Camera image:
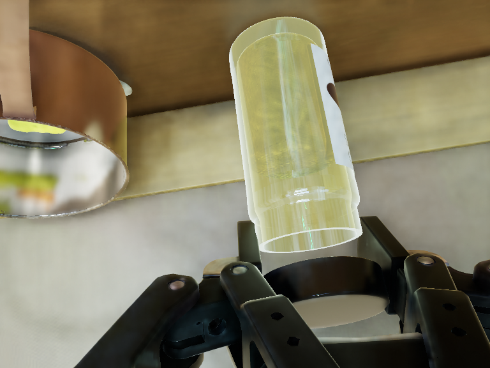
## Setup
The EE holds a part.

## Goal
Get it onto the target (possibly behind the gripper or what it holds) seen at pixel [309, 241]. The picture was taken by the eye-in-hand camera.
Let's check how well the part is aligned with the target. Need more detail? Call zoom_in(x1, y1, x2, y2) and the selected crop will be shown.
zoom_in(190, 158, 400, 368)
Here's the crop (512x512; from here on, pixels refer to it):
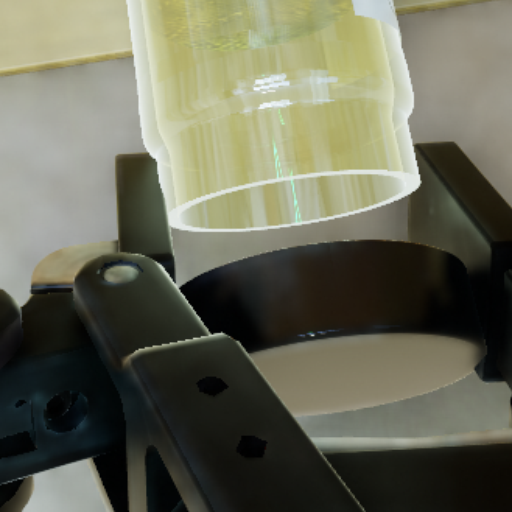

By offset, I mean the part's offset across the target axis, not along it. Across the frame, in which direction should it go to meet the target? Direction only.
left

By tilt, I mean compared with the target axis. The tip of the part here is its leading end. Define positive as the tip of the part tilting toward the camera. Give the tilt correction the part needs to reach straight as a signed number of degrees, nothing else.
12

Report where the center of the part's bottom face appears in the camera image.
(312, 297)

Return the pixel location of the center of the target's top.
(290, 204)

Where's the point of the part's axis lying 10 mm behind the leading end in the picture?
(324, 366)

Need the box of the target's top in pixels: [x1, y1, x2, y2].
[163, 169, 420, 231]

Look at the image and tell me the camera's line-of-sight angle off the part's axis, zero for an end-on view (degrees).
72 degrees

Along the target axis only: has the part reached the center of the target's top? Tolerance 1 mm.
No

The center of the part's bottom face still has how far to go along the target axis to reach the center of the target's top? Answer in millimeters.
14 mm

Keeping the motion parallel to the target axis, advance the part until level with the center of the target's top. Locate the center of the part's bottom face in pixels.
(295, 203)

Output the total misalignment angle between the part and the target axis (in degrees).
12 degrees
